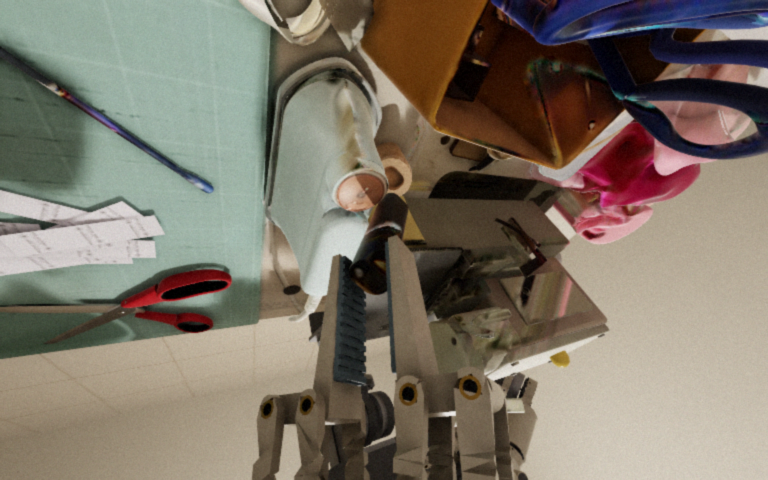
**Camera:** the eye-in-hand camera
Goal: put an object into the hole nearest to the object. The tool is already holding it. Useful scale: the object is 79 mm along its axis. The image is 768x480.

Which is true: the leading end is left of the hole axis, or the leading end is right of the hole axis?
Right

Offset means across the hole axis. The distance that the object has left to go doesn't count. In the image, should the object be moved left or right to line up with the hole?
Left

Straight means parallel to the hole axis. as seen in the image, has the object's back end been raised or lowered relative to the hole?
it's been lowered.

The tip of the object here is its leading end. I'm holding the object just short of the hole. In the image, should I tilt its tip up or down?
Down

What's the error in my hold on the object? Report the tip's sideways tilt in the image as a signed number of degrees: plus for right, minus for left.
4°

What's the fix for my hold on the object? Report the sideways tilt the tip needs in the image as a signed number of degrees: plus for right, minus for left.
-4°

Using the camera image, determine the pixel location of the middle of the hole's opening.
(391, 178)

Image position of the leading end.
(393, 205)

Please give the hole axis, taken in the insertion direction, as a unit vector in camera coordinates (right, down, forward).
[0.09, -0.41, 0.91]

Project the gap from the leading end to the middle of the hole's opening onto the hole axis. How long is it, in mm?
Can't tell exactly when looking along the axis: probably 63 to 91 mm. A side view would help.

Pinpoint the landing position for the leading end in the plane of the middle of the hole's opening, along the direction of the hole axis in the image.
(398, 180)

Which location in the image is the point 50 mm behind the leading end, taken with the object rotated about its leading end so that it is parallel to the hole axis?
(388, 234)
